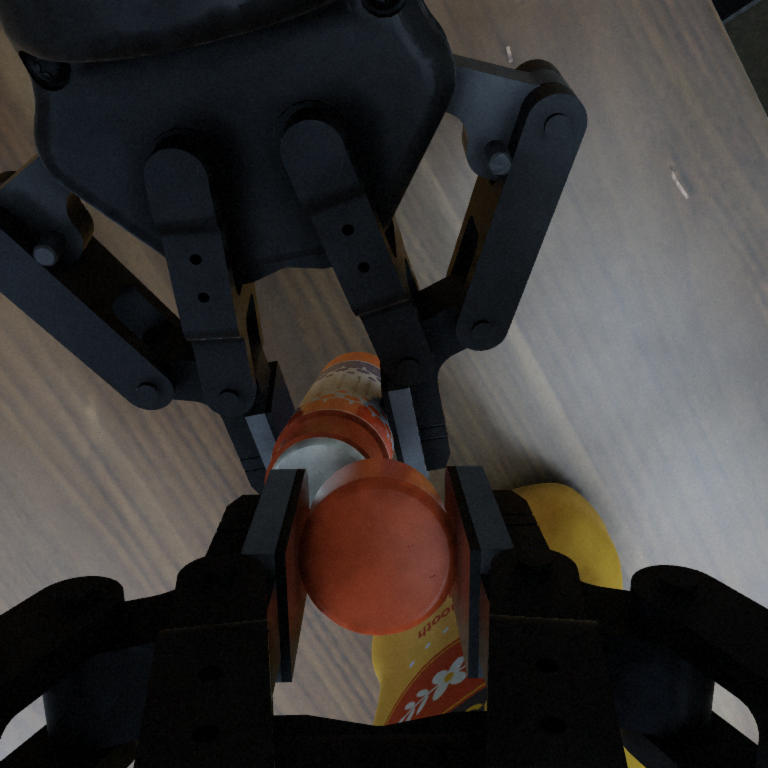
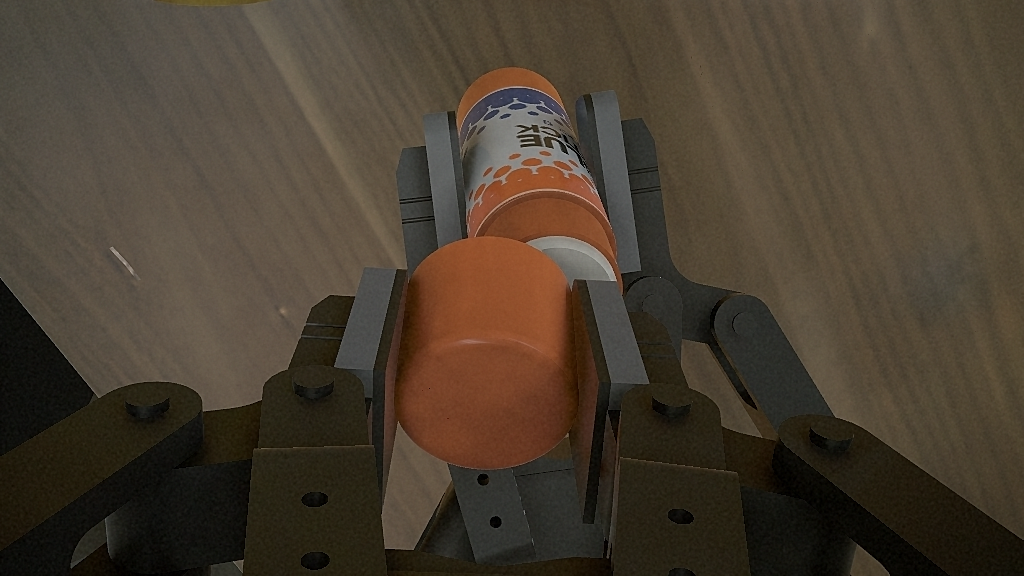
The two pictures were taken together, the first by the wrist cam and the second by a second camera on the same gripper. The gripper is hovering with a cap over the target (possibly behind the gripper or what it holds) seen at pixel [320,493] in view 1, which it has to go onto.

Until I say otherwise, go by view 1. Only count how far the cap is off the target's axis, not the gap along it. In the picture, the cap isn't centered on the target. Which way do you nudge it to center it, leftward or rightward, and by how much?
Leftward, 13.0 mm
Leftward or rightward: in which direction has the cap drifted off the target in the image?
Rightward
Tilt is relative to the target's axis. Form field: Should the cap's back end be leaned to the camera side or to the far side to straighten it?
The back end should be leaned 10° to the far side.
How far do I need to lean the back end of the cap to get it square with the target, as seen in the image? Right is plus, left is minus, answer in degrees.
-2°
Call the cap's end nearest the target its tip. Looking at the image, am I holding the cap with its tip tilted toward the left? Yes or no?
Yes
